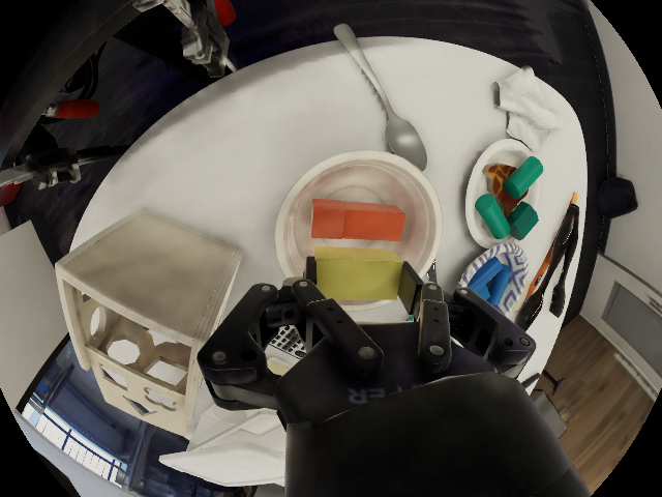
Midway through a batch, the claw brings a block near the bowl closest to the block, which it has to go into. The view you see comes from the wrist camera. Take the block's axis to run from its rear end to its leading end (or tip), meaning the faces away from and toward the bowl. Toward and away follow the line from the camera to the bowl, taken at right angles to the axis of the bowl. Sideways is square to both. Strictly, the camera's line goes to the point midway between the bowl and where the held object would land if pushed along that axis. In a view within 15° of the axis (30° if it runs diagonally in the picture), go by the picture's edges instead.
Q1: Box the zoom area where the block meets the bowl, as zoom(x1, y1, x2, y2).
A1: zoom(190, 110, 490, 410)
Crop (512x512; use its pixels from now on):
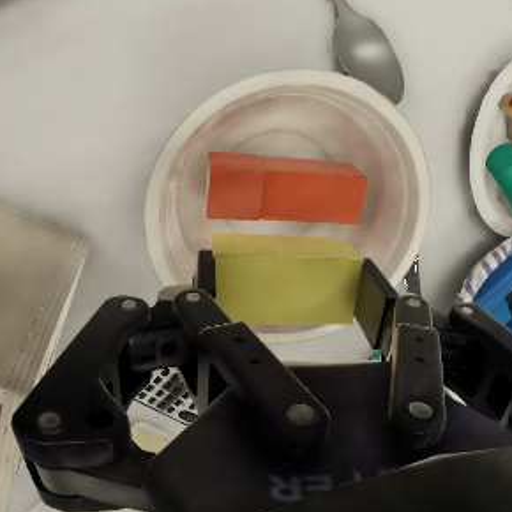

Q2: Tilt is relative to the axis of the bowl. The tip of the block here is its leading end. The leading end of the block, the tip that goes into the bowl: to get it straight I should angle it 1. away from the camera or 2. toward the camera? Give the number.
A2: 2

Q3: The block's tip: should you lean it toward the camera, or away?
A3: toward

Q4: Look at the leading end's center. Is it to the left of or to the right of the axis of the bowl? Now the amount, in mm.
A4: 19 mm left

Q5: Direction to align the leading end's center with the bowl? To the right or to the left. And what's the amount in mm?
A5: 19 mm right

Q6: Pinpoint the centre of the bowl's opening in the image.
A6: [298, 223]

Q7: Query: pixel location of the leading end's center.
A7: [276, 266]

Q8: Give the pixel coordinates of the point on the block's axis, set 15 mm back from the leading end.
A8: [281, 278]

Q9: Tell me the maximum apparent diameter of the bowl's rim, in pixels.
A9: 267

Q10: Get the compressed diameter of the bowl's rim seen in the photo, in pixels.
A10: 240

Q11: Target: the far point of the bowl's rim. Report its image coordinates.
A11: [344, 317]

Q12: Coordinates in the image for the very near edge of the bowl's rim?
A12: [234, 100]

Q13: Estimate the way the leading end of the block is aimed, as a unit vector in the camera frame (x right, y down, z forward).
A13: [-0.07, -0.27, 0.96]

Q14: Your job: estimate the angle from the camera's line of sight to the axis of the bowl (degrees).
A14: 27

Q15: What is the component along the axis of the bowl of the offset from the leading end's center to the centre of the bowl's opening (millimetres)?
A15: 27

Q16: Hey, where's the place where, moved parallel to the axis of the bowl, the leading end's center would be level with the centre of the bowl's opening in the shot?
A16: [265, 241]

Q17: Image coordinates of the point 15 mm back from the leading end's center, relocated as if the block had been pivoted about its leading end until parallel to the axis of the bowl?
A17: [283, 282]
